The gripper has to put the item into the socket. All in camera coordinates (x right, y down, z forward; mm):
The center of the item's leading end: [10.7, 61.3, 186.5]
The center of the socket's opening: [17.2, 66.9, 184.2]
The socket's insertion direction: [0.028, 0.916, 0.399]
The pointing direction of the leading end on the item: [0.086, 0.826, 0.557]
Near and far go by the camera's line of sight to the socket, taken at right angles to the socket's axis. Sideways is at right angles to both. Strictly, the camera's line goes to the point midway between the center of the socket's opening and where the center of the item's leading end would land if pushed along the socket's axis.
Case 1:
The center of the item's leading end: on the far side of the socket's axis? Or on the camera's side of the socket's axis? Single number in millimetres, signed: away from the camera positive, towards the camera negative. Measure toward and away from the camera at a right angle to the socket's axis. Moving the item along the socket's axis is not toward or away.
+3.9
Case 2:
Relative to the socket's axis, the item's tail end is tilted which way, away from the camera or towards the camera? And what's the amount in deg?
11° towards
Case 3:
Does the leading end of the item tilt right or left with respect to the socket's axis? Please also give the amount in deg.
3° right
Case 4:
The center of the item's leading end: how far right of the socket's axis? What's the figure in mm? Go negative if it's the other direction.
-6.6
